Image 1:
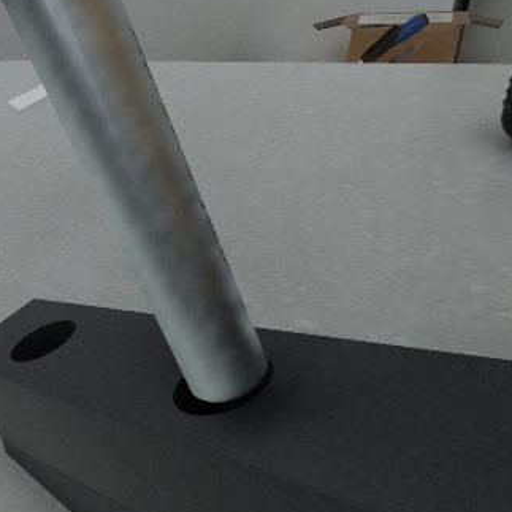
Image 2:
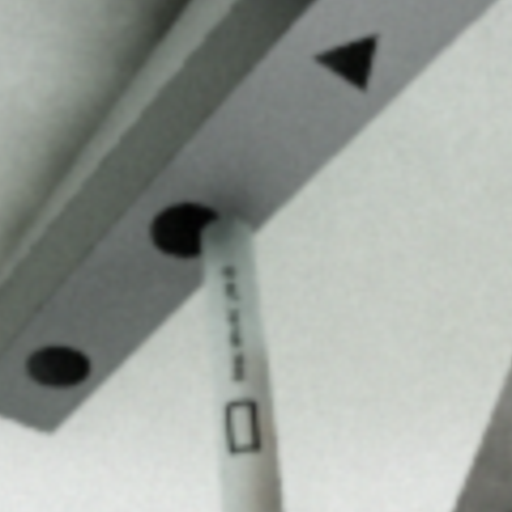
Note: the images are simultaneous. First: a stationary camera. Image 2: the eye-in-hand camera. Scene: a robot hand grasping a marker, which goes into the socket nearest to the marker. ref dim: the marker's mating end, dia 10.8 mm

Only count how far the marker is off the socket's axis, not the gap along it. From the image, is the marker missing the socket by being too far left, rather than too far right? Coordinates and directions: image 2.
No
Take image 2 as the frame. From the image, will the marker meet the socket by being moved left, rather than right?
Yes
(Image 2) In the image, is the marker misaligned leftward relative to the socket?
No
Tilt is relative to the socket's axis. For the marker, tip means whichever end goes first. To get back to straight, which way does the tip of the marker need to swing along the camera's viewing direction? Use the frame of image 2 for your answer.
Away from the camera
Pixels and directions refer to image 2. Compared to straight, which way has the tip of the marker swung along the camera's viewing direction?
Toward the camera
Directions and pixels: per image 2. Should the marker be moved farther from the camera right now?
Yes
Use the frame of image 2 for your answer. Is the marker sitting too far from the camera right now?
No
